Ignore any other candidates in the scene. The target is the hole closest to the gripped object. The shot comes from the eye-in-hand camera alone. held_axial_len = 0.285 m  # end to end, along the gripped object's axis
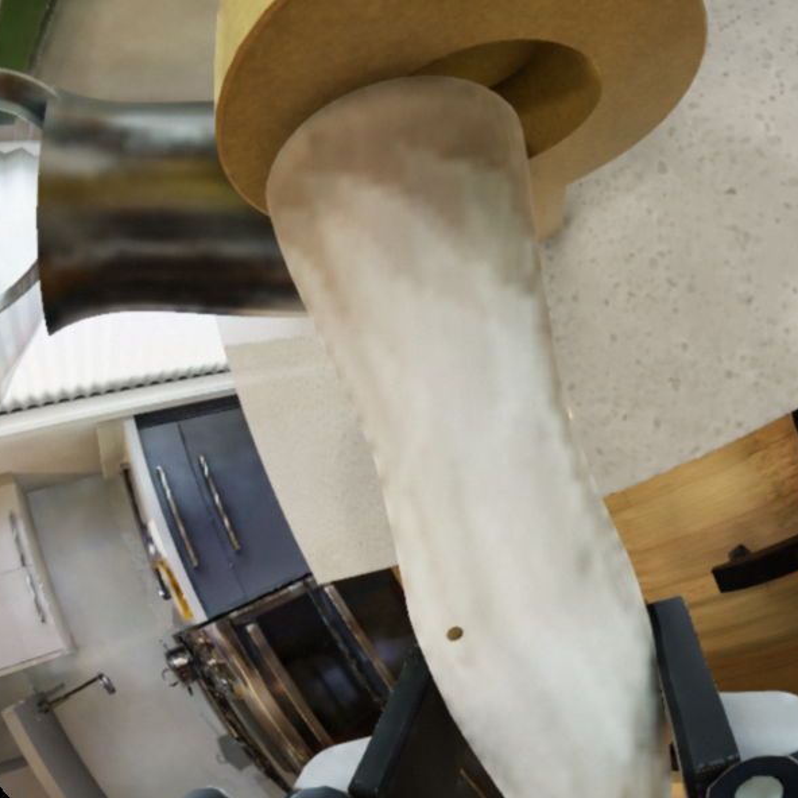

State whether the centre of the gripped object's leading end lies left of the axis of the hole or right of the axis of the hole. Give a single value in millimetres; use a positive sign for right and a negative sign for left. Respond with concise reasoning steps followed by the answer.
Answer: Leading end at (384, 145), hole at (479, 125)
Gap along the axis ≈ 1.8 mm
Pushed straight in, it lands at (382, 137)
Its miss has a component of 96.6 px left
Scale that way ≈ 5.34 px/mm
Offset = 96.6 / 5.34 = 18.1 mm
So: -18.1
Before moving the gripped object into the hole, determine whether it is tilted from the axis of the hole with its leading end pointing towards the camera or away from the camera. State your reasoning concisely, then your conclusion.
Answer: If it were straight, the gripped object would be seen about 55° from end-on
It's seen about 57° from end-on
Its rear end leans 57 - 55 = 2° away from the camera, so its leading end points towards the camera
So: Towards
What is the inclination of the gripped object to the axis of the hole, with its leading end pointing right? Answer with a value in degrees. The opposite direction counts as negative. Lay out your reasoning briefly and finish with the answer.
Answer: Leading end at (384, 145)
50 mm back along its center line: (466, 413)
If it were straight, that would be at (462, 414)
The difference has a component of 2.7 px right
At about 6.25 px/mm, that's 2.7 / 6.25 = 0.4 mm
Its rear end leans asin(0.4 / 50) = 0° that way
So: 0
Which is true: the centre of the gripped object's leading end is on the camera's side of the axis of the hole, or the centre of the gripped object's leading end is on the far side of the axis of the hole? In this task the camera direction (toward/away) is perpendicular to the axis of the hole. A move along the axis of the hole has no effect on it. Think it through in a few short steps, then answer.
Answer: Leading end at (384, 145), hole at (479, 125)
Gap along the axis ≈ 1.8 mm
Pushed straight in, it lands at (382, 137)
Its miss has a component of 18.2 px towards the camera
Scale that way ≈ 2.88 px/mm
Offset = 18.2 / 2.88 = 6.3 mm
So: Camera's side
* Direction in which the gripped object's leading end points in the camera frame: [-0.30, -0.95, 0.00]
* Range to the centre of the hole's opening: 9.0 cm
